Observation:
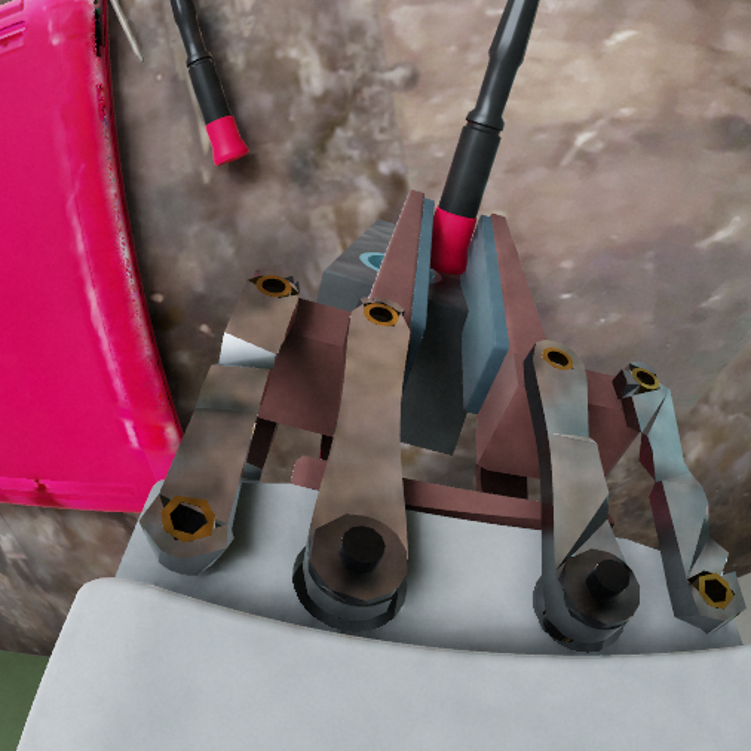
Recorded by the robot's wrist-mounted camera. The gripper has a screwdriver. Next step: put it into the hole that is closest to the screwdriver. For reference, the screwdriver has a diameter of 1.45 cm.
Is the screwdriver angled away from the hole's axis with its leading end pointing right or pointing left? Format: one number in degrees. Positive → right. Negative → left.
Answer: -0.5

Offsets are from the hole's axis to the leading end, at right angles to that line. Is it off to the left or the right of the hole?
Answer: right

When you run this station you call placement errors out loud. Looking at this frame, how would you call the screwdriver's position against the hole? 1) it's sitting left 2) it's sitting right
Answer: 2
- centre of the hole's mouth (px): x=401, y=267
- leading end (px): x=440, y=265
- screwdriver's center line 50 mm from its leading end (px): x=494, y=93
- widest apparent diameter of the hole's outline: 69 px
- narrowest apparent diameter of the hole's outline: 17 px
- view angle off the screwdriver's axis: 76.1°
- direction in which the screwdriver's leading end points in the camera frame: [-0.29, 0.93, 0.23]
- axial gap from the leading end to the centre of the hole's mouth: 3.7 mm
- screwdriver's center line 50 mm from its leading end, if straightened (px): x=492, y=93
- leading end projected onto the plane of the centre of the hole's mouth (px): x=437, y=277
